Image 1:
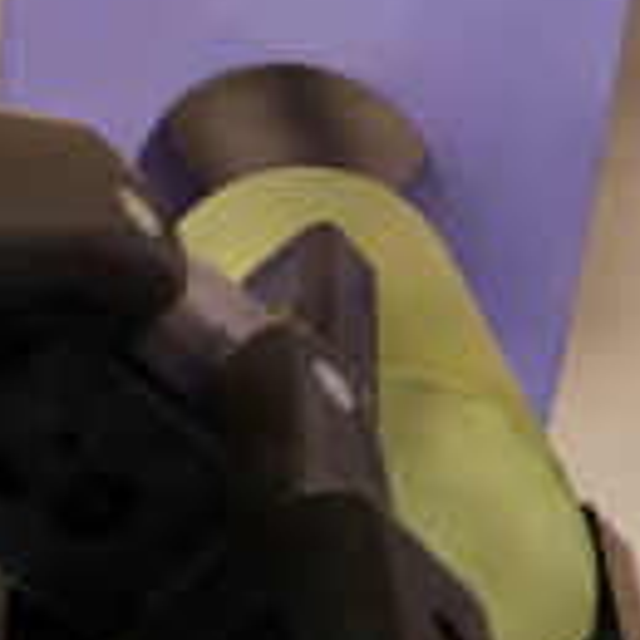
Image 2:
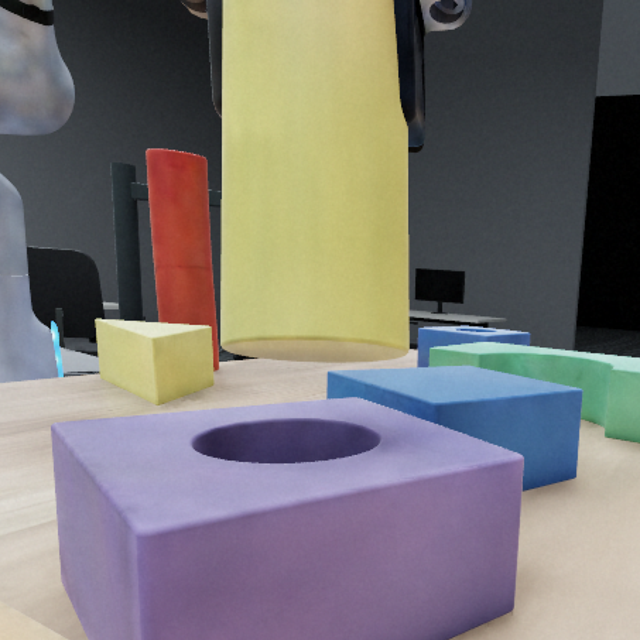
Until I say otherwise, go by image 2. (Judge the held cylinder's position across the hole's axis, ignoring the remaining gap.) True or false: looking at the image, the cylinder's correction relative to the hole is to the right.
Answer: False

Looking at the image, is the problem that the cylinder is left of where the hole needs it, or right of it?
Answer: It's right of it.

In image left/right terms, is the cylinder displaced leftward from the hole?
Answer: No

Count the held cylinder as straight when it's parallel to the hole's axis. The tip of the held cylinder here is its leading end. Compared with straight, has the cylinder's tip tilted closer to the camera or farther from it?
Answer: Closer to the camera.

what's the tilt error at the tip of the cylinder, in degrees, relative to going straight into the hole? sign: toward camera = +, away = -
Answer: +14°

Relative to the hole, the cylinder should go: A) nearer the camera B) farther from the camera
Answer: B

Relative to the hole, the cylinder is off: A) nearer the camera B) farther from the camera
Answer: A

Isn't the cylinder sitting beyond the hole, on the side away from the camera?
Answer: No
